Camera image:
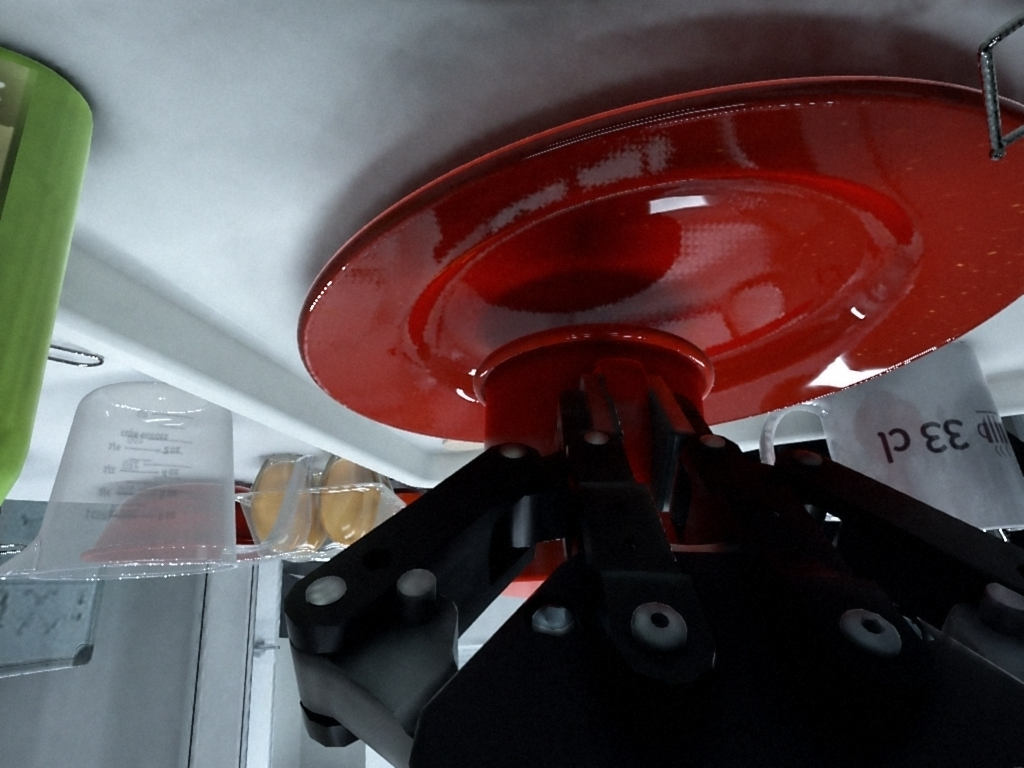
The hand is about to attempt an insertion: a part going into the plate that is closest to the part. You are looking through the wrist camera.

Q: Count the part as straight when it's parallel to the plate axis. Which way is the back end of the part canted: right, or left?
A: It's canted left.
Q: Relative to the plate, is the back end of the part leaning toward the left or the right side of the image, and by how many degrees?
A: Toward the left side, 5 degrees
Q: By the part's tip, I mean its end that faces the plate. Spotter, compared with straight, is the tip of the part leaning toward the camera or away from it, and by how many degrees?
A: Away from the camera, 6°
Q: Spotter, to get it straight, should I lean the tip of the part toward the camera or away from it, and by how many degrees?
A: Toward the camera, 6°
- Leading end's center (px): [590, 378]
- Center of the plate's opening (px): [656, 356]
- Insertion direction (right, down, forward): [-0.08, -0.94, 0.34]
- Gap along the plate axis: 5 mm
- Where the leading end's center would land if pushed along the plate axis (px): [589, 365]
